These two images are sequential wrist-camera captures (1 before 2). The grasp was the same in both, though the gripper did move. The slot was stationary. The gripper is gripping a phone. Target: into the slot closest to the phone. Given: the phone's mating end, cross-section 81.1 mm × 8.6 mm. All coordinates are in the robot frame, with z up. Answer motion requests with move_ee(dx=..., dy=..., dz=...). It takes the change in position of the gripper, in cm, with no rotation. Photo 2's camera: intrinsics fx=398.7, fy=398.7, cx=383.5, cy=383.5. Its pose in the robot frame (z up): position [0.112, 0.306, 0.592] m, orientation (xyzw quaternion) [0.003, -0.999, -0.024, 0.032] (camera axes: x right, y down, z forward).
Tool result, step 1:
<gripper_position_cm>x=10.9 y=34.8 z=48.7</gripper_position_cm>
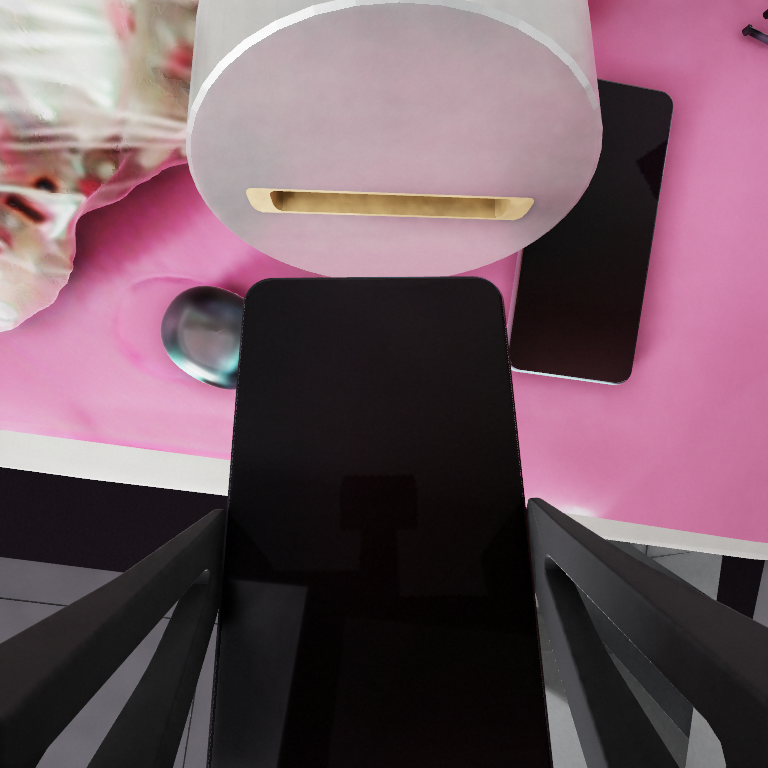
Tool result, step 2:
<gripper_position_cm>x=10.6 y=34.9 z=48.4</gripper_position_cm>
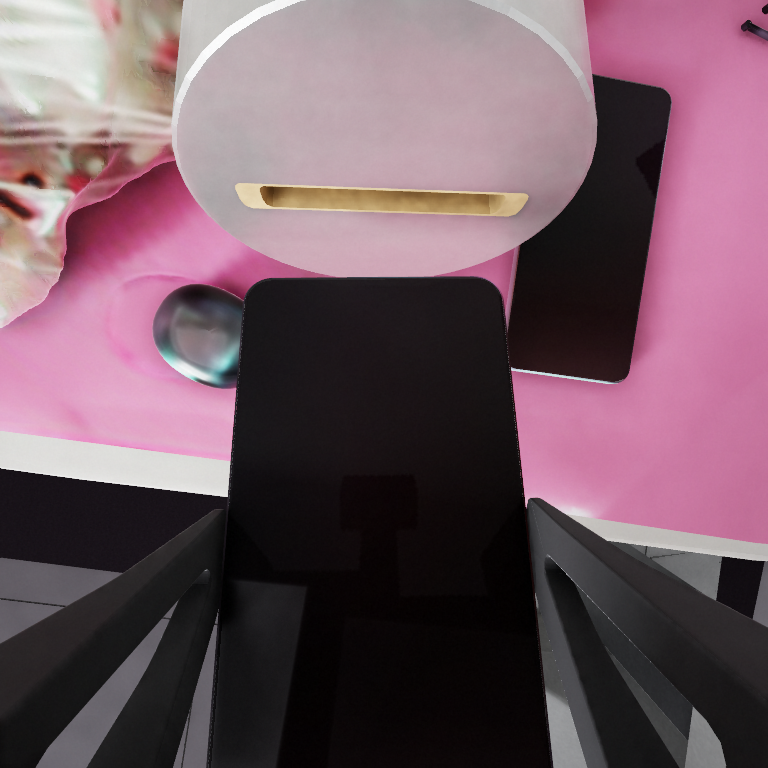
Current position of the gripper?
x=10.6 y=34.9 z=48.4
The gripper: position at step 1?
x=10.9 y=34.8 z=48.7
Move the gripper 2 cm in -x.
move_ee(dx=-2.0, dy=0.0, dz=0.0)
